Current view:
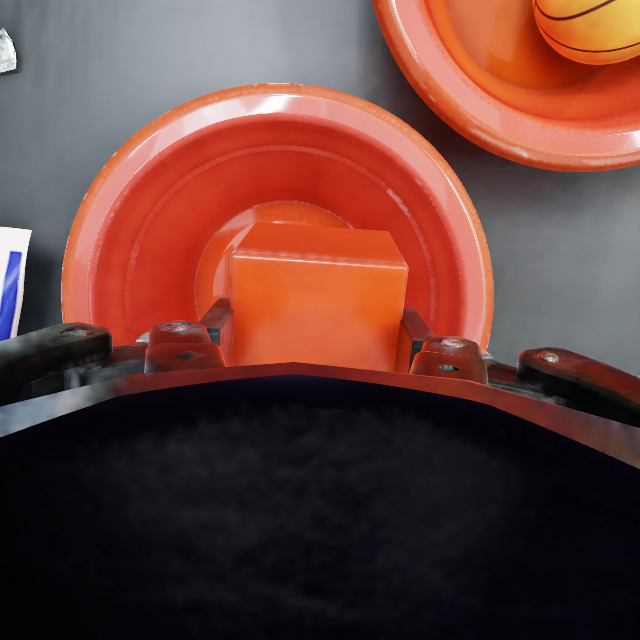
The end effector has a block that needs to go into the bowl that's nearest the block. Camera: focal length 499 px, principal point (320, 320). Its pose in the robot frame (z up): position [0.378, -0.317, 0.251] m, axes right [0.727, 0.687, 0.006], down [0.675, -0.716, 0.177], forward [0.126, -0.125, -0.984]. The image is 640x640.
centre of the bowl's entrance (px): (279, 312)
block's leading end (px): (317, 291)
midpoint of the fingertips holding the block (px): (313, 330)
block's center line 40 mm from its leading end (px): (314, 334)
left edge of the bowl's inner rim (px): (94, 312)
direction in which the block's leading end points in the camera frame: [0.02, -0.36, 0.93]
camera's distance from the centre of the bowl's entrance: 20.2 cm
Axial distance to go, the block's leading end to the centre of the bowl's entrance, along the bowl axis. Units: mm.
Can't tell exactly when looking along the axis: roughly 19 to 40 mm. A look from the side would settle it.
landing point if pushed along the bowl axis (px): (317, 284)
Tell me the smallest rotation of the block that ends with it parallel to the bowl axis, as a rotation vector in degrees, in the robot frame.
[-9, -7, 0]
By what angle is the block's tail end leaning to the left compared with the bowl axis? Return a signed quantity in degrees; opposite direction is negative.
+1
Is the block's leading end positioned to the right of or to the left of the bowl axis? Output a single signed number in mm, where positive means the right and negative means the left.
+16
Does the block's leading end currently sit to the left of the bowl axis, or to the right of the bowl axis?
right
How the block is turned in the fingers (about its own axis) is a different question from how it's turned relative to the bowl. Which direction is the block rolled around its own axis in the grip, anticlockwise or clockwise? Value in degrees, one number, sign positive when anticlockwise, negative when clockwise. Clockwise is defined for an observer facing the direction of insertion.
-1
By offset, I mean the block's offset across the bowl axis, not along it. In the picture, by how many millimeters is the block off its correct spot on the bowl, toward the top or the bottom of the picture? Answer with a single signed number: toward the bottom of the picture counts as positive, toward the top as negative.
-11 mm
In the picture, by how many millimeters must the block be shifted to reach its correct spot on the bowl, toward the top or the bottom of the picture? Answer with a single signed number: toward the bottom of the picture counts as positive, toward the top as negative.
+11 mm
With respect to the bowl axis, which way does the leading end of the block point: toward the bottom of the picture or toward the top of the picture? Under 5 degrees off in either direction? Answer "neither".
up
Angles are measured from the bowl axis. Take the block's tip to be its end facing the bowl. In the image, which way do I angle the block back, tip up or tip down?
Tip down
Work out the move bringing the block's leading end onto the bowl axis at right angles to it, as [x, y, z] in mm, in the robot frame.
[-3.6, -18.8, 0.0]
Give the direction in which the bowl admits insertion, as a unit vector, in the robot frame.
[0.00, 0.00, -1.00]
